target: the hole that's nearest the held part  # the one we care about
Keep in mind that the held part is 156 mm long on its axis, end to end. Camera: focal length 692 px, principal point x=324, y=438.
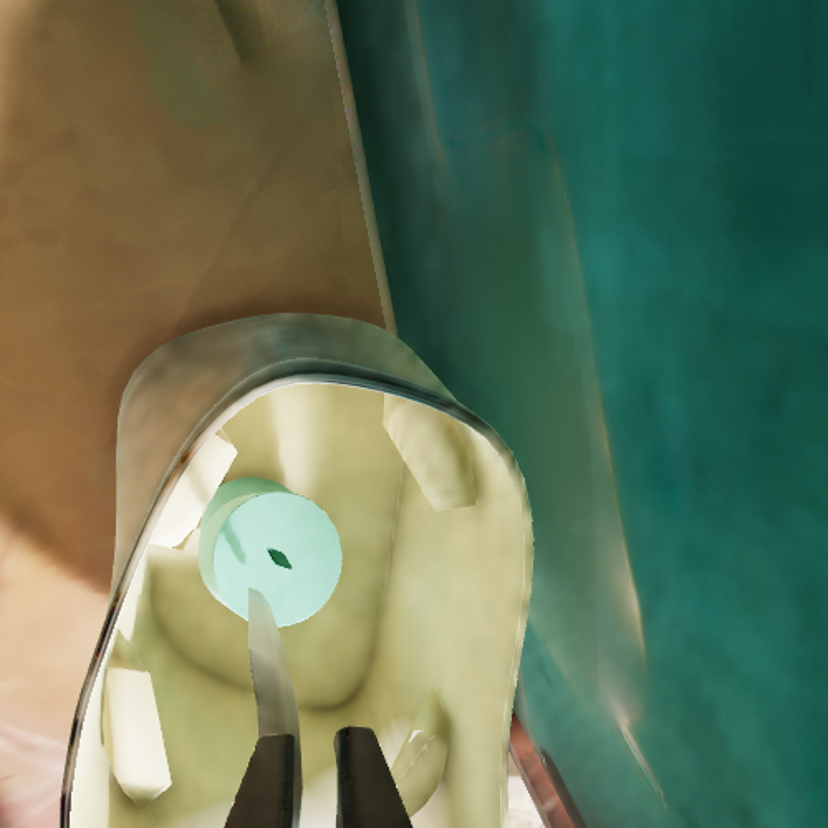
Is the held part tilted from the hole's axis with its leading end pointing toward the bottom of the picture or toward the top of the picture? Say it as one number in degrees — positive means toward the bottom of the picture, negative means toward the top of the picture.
-2.7
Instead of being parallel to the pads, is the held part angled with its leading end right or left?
Left
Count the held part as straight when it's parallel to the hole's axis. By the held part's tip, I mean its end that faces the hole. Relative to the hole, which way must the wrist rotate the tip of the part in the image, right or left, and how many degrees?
Left, 11.7 degrees
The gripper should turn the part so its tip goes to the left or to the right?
So the tip goes to the left.
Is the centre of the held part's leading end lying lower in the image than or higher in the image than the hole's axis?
Lower
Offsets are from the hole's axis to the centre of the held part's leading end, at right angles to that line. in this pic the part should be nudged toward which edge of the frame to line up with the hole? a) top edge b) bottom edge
a
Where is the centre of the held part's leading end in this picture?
x=258, y=593
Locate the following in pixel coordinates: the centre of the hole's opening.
x=279, y=558
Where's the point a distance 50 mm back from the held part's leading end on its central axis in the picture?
x=262, y=625
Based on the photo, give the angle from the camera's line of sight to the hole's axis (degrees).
15.0°
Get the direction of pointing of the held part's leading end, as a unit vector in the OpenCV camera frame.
[-0.12, 0.06, 0.99]
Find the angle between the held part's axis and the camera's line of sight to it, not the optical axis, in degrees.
9.2°
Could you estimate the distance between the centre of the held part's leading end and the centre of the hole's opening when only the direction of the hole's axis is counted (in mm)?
6 mm
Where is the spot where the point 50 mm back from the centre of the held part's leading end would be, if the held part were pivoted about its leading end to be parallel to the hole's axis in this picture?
x=301, y=615
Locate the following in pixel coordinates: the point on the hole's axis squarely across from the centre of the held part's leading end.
x=284, y=559
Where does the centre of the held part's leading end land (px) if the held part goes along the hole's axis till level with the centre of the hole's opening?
x=254, y=591
